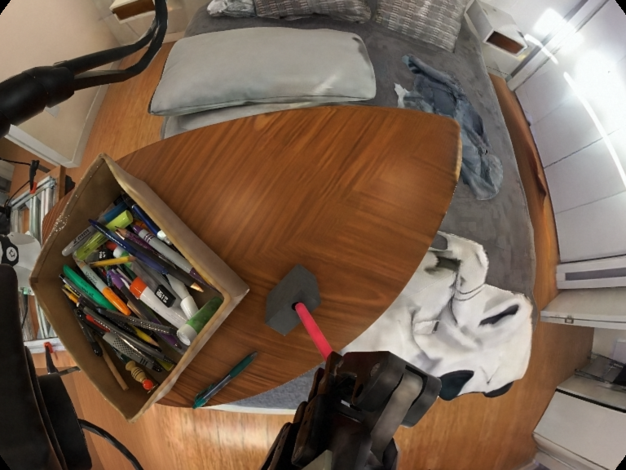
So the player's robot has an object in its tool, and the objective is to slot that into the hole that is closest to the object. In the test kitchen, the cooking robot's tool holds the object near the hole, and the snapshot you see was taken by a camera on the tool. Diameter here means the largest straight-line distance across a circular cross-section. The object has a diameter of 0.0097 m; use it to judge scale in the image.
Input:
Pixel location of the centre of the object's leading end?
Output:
x=298, y=305

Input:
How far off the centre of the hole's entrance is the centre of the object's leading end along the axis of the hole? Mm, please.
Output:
3.2 mm

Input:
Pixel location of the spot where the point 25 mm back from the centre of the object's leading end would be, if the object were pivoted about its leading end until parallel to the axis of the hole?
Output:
x=300, y=322

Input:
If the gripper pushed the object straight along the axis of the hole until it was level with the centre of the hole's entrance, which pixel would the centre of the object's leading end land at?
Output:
x=298, y=303

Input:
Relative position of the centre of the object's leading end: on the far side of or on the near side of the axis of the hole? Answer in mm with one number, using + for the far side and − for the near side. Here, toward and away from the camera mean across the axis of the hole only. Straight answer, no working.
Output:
-3.7

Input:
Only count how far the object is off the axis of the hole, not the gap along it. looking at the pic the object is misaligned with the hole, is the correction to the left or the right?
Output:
to the left

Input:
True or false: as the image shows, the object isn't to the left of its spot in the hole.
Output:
True

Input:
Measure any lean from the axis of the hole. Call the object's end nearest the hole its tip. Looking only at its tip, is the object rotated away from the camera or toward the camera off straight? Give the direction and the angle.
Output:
Toward the camera, 6.5°

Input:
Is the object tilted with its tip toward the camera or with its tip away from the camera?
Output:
It's tilted 6.5° with its tip toward the camera.
